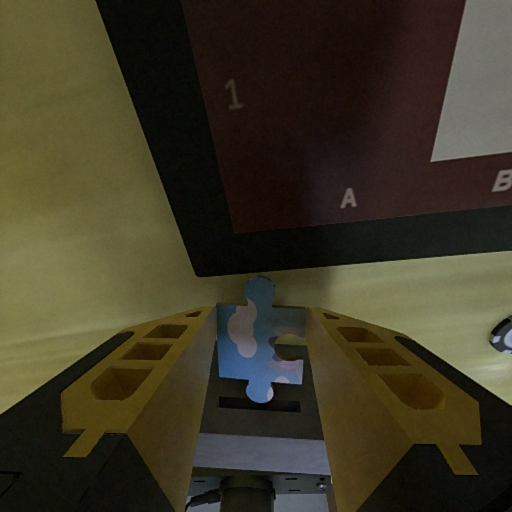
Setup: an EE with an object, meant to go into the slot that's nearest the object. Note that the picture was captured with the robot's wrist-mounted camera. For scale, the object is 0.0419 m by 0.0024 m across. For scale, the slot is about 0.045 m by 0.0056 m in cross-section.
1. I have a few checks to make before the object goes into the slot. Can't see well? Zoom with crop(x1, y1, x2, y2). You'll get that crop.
crop(160, 220, 360, 420)
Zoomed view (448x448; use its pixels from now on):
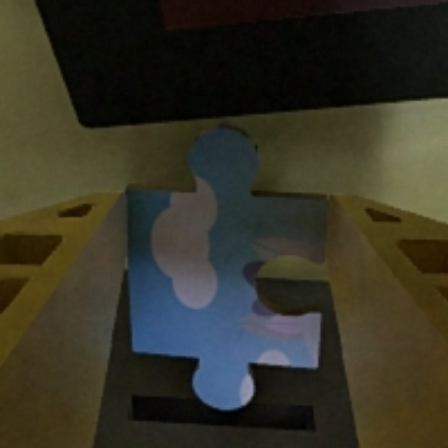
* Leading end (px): [223, 404]
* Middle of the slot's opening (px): [221, 412]
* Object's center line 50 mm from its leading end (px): [224, 216]
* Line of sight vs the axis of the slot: 25°
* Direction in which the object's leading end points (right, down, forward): [0.00, 0.97, 0.26]
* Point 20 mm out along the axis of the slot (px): [226, 365]
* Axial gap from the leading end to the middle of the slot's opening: 4.7 mm
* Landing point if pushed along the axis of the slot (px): [222, 414]
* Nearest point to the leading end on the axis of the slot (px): [222, 402]
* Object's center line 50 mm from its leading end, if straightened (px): [238, 259]
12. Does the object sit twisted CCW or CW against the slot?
It sits twisted 5° CW.
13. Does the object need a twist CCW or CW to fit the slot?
It needs a 5° twist CCW.
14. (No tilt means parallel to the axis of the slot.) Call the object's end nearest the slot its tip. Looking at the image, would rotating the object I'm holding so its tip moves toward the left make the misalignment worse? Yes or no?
No
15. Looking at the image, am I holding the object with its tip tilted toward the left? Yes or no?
No
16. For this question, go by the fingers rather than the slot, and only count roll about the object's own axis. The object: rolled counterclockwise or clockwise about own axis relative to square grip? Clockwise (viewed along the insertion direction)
Clockwise
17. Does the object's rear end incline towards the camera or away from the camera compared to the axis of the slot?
Away
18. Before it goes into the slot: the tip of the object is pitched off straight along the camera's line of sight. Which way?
Toward the lens
